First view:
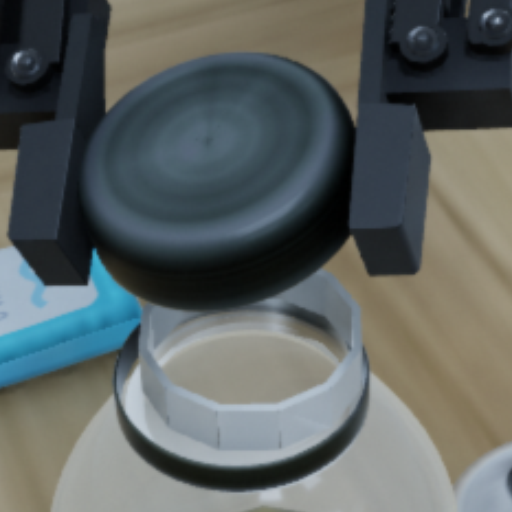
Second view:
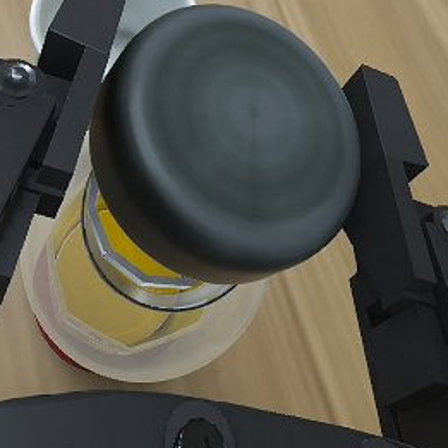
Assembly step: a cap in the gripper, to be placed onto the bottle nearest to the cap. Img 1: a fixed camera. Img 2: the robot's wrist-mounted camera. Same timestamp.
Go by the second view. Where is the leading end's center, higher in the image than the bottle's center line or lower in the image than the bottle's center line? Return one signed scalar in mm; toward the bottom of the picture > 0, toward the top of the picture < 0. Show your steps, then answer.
Leading end at [215, 145], bottle at [177, 191]
Gap along the axis ≈ 27.8 mm
Pushed straight on, it lands at [186, 184]
Its miss has a component of 7.8 px toward the top of the picture
Scale that way ≈ 4.94 px/mm
Offset = 7.8 / 4.94 = 1.6 mm
Answer: -1.6

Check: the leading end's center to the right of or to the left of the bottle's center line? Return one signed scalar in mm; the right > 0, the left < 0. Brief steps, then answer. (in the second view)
Leading end at [215, 145], bottle at [177, 191]
Gap along the axis ≈ 27.8 mm
Pushed straight on, it lands at [186, 184]
Its miss has a component of 9.5 px to the right
Scale that way ≈ 4.8 px/mm
Offset = 9.5 / 4.8 = 2.0 mm
Answer: 2.0

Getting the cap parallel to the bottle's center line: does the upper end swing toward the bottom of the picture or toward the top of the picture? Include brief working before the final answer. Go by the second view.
Leading end at [215, 145]
10 mm back along its center line: [244, 120]
If it were straight, that would be at [230, 124]
The difference has a component of 5.9 px toward the top of the picture
At about 6.58 px/mm, that's 5.9 / 6.58 = 0.9 mm
Its upper end leans asin(0.9 / 10) = 5° that way, so its leading end points toward the bottom of the picture
Answer: Down

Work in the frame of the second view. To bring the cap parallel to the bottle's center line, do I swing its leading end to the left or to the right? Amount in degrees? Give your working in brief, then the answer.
Leading end at [215, 145]
10 mm back along its center line: [244, 120]
If it were straight, that would be at [230, 124]
The difference has a component of 14.7 px to the right
At about 6.66 px/mm, that's 14.7 / 6.66 = 2.2 mm
Its upper end leans asin(2.2 / 10) = 13° that way, so its leading end points to the left
Answer: Right, 13°
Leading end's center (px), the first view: [230, 202]
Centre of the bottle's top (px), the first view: [249, 328]
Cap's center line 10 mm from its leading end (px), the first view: [212, 155]
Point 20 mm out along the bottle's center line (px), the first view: [245, 234]
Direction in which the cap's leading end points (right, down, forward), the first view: [0.23, 0.67, 0.71]
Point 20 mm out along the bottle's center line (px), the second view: [194, 166]
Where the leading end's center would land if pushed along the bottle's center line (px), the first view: [237, 336]

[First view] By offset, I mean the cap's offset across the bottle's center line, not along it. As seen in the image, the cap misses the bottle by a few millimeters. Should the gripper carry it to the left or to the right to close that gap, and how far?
To the right, 2.0 mm

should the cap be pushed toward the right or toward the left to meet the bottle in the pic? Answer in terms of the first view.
toward the right
